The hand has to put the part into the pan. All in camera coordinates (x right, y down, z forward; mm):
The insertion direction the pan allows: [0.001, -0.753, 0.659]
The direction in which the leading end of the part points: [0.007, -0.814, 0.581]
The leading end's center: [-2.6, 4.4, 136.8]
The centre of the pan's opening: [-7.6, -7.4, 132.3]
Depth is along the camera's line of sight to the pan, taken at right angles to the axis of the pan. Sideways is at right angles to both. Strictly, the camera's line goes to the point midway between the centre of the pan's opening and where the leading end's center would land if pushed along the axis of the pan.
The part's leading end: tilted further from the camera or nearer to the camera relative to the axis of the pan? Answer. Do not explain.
Nearer

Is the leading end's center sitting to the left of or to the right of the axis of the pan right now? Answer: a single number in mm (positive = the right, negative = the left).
5.6

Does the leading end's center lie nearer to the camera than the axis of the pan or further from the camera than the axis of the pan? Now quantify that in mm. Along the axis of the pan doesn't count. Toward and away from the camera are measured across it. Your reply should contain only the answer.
Further, 10.9 mm
